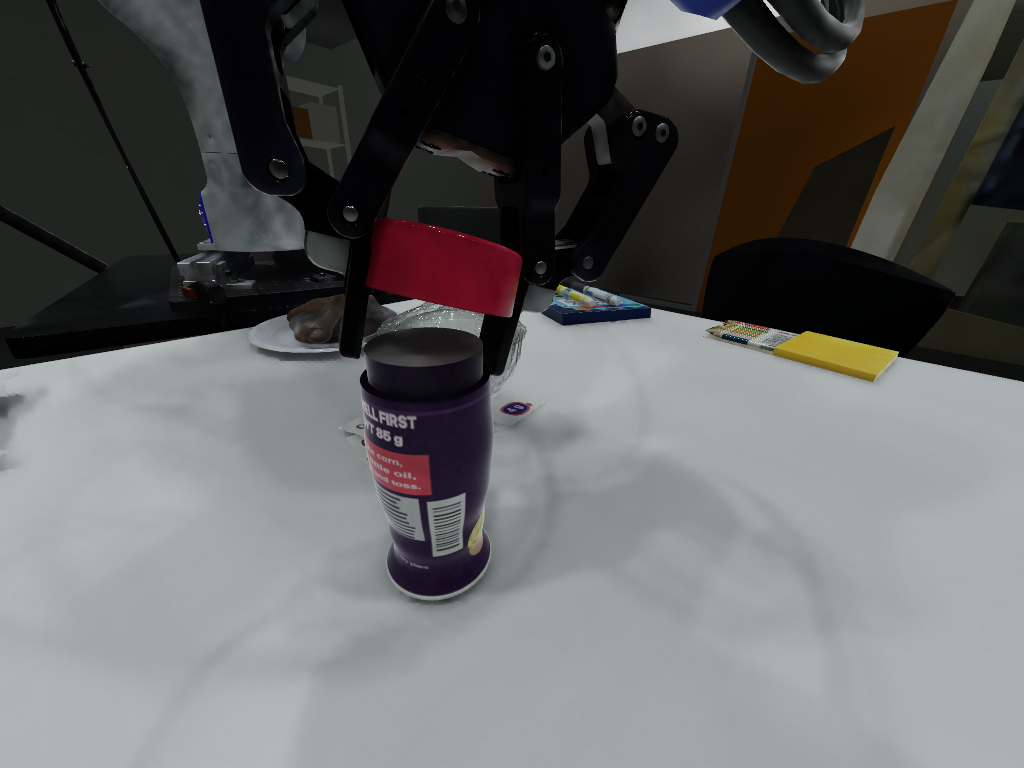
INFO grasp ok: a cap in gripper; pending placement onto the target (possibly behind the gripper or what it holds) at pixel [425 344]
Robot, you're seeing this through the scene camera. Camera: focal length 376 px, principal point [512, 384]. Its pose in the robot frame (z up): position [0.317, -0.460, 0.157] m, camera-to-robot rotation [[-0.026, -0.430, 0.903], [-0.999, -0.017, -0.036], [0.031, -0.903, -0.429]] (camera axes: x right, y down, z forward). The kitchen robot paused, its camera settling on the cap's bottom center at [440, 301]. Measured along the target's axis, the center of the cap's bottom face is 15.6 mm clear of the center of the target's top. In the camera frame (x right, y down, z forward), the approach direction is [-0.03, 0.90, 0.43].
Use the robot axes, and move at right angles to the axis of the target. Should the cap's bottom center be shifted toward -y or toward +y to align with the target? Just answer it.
+y

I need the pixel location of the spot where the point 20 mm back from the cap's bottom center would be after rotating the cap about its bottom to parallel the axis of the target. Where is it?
[437, 240]

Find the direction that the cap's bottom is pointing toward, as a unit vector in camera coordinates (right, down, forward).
[-0.22, 0.95, 0.21]

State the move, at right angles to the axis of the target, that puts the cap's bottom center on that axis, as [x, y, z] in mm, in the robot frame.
[-1.0, 6.3, 0.0]

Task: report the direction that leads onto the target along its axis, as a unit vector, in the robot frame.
[0.00, 0.00, -1.00]

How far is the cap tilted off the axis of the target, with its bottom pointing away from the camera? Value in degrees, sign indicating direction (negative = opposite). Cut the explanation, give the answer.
-10.4

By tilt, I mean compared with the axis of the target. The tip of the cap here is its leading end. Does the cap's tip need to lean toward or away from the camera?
It needs to lean away from the camera.

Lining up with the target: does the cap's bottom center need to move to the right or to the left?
left

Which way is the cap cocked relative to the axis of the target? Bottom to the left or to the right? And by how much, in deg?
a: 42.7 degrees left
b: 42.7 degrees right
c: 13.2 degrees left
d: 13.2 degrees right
c

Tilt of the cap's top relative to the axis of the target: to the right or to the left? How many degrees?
right, 13.2 degrees

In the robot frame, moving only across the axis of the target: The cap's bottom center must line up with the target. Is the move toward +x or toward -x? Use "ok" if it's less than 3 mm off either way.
ok

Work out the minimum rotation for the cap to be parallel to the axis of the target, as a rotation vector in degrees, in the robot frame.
[-11, -12, 0]

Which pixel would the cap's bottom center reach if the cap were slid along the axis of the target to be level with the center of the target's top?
[443, 343]
